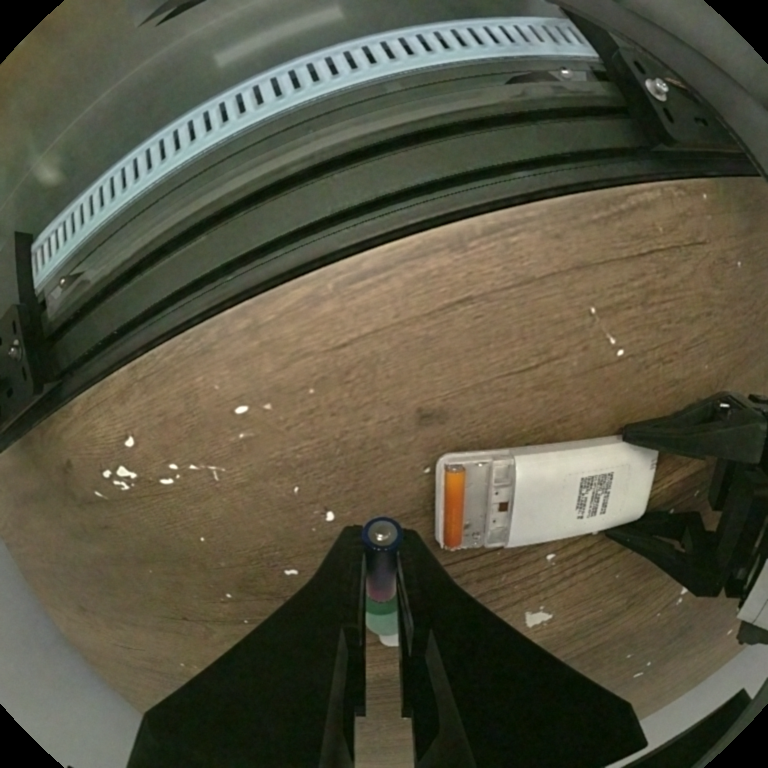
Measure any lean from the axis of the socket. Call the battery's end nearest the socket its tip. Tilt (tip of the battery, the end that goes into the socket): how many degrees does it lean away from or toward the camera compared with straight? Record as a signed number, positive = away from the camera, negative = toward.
3.0°
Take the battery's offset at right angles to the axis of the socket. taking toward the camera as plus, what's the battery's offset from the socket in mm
+7.4 mm
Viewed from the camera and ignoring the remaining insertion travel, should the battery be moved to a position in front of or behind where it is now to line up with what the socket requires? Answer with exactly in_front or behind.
behind
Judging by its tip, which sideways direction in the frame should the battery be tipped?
Right
